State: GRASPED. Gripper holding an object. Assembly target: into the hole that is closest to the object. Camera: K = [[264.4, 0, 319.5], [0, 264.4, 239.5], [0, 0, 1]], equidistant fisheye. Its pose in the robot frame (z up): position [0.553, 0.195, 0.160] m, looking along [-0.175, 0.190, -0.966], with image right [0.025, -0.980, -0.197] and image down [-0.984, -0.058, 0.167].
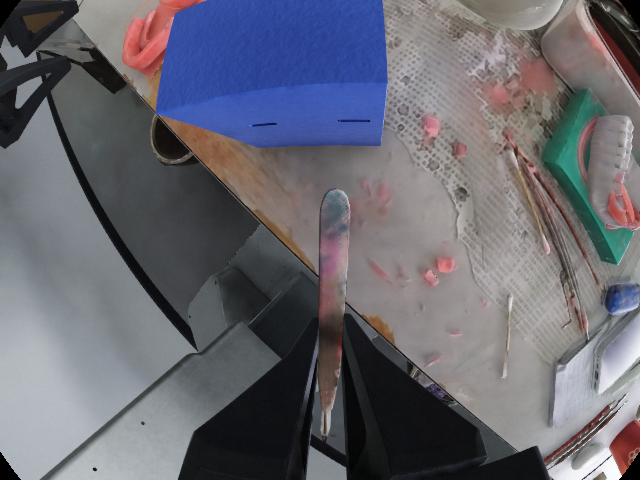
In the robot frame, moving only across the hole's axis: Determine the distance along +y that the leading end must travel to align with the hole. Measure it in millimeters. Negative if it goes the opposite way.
-6.4

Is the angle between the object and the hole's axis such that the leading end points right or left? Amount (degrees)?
0°

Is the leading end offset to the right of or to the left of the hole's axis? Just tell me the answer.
Left

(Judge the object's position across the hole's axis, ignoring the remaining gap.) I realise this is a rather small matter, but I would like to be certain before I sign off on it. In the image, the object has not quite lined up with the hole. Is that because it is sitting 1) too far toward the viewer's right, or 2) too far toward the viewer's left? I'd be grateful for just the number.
2

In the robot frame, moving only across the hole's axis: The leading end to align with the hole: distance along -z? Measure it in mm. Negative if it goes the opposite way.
2.4

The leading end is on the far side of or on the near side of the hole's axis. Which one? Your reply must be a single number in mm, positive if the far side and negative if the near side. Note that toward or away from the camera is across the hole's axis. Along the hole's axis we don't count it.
-1.7

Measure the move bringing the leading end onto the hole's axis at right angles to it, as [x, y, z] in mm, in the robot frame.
[0.0, -6.4, -2.4]

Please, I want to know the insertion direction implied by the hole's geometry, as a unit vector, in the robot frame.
[1.00, 0.00, 0.00]

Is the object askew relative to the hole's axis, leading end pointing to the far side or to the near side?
Far side

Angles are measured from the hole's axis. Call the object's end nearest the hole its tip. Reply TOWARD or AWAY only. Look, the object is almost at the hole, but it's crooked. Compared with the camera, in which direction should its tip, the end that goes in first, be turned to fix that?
TOWARD

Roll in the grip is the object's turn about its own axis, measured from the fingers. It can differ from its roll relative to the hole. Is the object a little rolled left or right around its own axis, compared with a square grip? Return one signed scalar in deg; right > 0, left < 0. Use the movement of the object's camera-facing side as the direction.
-3

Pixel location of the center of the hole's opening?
[354, 120]

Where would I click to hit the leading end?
[335, 188]

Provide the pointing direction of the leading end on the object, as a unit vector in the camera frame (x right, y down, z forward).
[0.03, -0.99, -0.14]

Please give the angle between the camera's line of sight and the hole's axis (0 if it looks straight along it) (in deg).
74

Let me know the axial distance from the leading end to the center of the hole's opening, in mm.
27.5

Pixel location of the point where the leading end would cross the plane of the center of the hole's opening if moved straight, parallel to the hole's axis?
[337, 119]

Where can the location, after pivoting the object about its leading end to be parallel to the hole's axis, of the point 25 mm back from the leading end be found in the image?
[333, 251]

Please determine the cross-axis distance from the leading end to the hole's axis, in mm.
6.9
